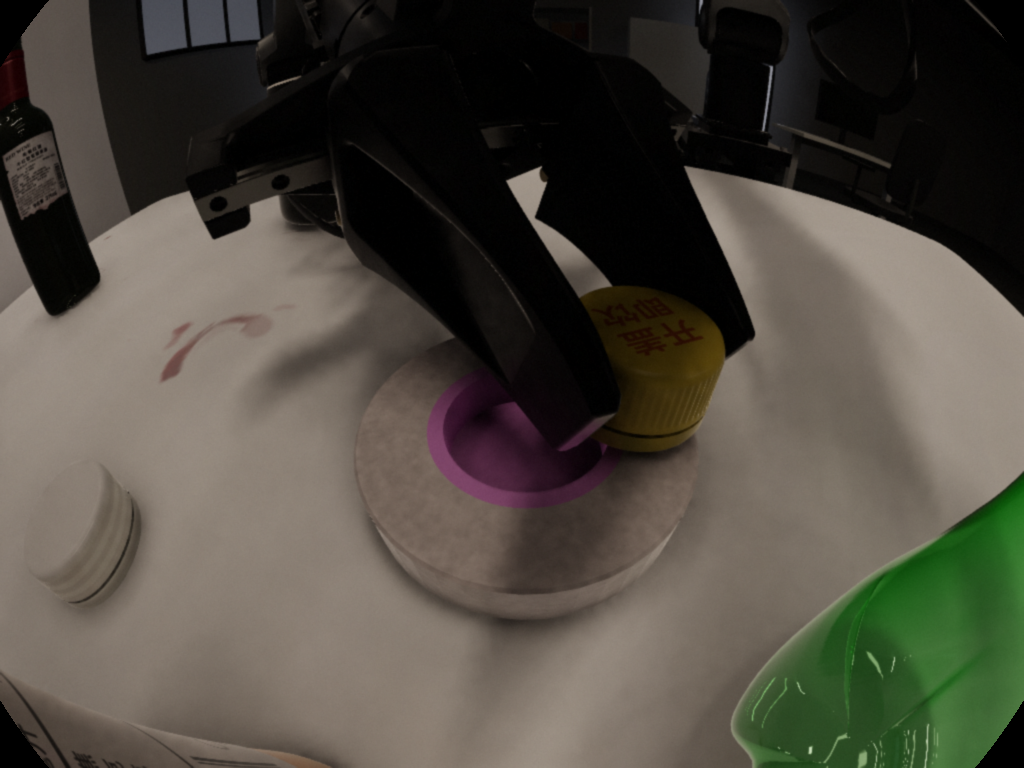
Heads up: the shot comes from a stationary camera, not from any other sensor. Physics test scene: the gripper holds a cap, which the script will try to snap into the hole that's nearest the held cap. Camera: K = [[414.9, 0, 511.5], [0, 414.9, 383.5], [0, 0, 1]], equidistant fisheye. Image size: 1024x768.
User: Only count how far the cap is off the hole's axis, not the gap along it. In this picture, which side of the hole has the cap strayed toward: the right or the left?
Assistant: It has strayed toward the right.
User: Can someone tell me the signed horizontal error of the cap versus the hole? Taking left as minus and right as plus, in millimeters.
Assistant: +20.0 mm
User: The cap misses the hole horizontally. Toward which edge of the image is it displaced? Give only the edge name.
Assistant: right
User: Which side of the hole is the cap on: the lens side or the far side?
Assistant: the far side
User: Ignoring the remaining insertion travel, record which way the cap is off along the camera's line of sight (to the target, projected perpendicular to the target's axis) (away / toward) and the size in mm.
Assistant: Away, 8.3 mm
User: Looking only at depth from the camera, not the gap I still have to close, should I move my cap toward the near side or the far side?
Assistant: Toward the near side.
